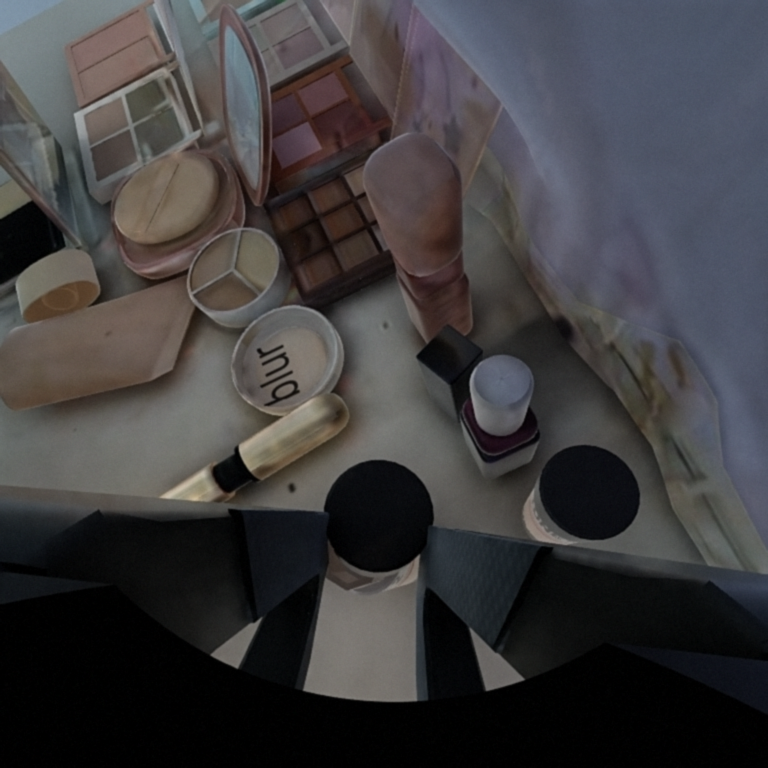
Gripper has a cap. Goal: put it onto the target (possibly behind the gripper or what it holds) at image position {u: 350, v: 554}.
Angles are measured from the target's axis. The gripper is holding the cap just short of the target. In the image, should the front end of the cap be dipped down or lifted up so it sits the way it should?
up

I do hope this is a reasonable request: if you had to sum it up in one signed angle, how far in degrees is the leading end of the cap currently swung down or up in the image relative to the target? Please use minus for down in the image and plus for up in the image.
-5°

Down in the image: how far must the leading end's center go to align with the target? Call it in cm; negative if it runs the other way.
0.5

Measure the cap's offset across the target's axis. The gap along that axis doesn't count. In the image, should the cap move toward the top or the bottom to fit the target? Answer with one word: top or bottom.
bottom

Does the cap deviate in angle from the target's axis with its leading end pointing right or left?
Left

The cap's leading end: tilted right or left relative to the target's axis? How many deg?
15° left

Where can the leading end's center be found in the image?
(376, 526)

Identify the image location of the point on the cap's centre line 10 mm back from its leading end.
(377, 518)

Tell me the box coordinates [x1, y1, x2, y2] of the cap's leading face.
[328, 479, 423, 577]

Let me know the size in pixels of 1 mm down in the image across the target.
4.7

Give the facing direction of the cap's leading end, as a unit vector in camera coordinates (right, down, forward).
[-0.04, 0.43, 0.90]

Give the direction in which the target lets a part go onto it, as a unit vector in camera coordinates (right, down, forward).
[0.21, 0.34, 0.92]

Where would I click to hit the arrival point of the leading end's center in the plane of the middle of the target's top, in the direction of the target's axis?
(386, 529)
